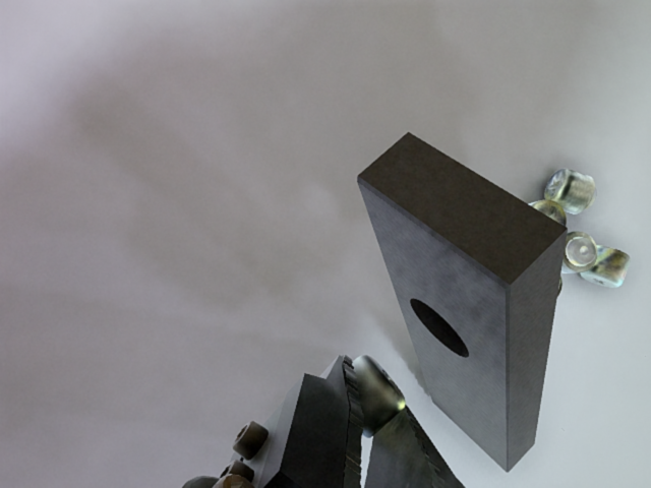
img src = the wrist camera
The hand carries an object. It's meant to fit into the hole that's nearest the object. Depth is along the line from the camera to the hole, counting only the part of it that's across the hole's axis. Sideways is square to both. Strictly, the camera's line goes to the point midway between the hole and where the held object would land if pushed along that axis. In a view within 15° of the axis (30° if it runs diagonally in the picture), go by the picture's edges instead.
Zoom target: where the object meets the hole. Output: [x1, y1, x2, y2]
[340, 260, 500, 420]
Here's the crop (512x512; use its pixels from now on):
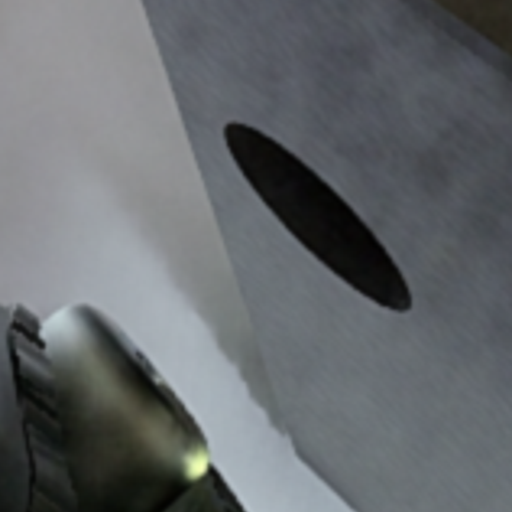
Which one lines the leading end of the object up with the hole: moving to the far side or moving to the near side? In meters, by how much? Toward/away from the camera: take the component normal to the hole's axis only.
near side, 0.0031 m
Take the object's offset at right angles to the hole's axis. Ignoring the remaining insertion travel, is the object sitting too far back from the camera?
Yes.
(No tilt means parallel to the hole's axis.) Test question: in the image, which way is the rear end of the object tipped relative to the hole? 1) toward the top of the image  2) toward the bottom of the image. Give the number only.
1
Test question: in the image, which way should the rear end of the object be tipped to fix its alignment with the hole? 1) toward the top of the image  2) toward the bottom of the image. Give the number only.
2
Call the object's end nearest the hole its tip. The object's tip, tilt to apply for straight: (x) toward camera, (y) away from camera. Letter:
y
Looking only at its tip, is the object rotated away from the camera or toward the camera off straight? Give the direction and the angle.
Toward the camera, 11°
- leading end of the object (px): (153, 372)
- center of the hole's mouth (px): (315, 216)
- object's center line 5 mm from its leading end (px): (98, 419)
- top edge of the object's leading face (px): (86, 289)
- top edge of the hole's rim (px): (225, 126)
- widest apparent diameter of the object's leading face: 216 px
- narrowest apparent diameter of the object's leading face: 15 px
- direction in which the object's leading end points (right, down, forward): [0.76, -0.65, 0.00]
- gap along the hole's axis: 0.0150 m
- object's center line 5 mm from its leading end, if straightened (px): (101, 423)
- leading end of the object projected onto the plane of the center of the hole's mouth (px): (306, 223)
